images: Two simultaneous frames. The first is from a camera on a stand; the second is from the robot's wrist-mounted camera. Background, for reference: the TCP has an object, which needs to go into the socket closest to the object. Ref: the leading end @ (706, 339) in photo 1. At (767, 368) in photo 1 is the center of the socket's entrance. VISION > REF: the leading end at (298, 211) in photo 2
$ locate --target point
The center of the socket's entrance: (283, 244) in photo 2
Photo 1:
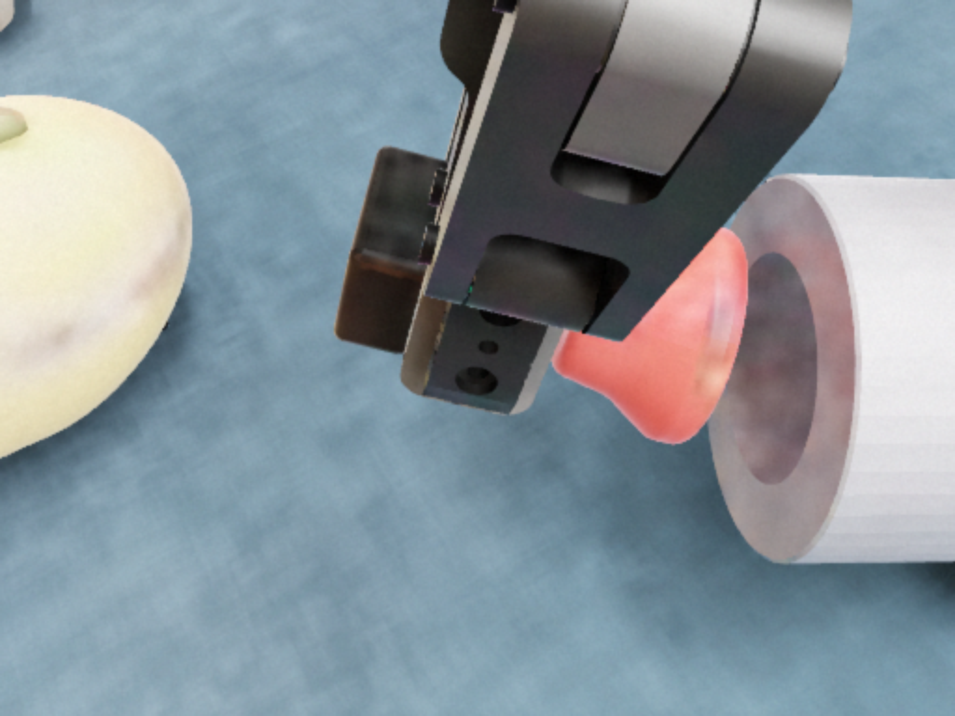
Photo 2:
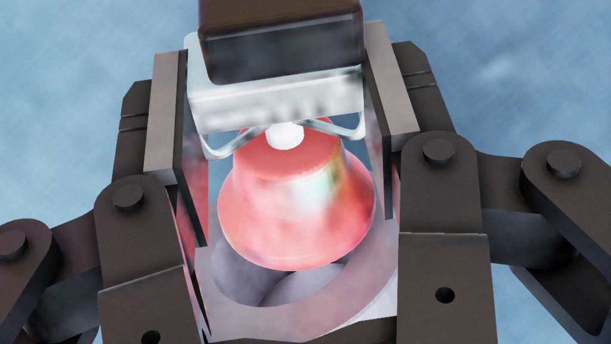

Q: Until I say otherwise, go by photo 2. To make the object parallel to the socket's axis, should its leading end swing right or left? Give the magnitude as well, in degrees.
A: Right, 8°
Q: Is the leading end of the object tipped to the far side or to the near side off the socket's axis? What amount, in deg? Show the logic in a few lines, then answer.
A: If it were straight, the object would be seen about 50° from end-on
It's seen about 41° from end-on
Its back end leans 50 - 41 = 9° to the near side, so its leading end points to the far side
Answer: Far side, 9°
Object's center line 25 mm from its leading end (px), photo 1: (572, 305)
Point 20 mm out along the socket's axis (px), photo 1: (656, 367)
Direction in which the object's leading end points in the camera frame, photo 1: [0.97, 0.23, 0.11]
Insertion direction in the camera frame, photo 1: [0.99, 0.01, 0.13]
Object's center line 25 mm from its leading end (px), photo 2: (286, 141)
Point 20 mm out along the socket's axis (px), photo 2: (257, 190)
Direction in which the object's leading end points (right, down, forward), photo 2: [0.10, 0.69, 0.72]
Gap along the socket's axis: 9.4 mm
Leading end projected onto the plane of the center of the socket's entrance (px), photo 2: (308, 236)
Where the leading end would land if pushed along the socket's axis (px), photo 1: (756, 339)
